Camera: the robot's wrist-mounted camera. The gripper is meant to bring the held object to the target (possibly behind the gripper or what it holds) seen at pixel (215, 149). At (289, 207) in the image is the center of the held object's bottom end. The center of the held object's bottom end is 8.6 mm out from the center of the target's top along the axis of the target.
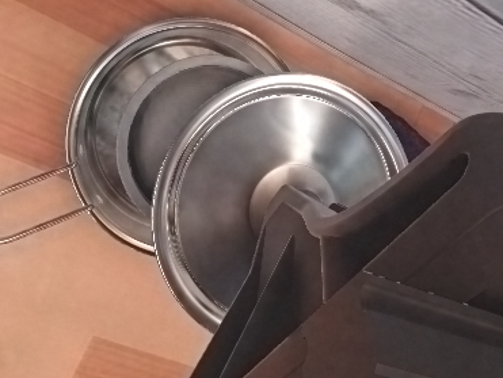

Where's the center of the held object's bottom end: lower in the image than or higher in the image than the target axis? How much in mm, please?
Lower, 21 mm
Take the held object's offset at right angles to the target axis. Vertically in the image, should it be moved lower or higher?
Higher
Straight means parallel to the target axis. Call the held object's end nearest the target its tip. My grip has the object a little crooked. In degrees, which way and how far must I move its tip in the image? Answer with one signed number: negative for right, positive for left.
2°
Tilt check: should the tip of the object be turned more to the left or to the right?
left
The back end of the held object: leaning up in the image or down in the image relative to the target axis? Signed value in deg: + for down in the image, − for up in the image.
-5
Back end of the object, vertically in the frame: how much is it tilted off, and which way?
5°, up
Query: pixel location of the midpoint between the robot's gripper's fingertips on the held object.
(302, 202)
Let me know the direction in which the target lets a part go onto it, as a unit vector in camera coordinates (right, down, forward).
[-0.30, -0.05, 0.95]
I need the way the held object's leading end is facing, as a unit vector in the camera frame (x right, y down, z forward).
[-0.26, 0.04, 0.96]
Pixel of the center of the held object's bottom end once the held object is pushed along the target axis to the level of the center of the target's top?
(281, 201)
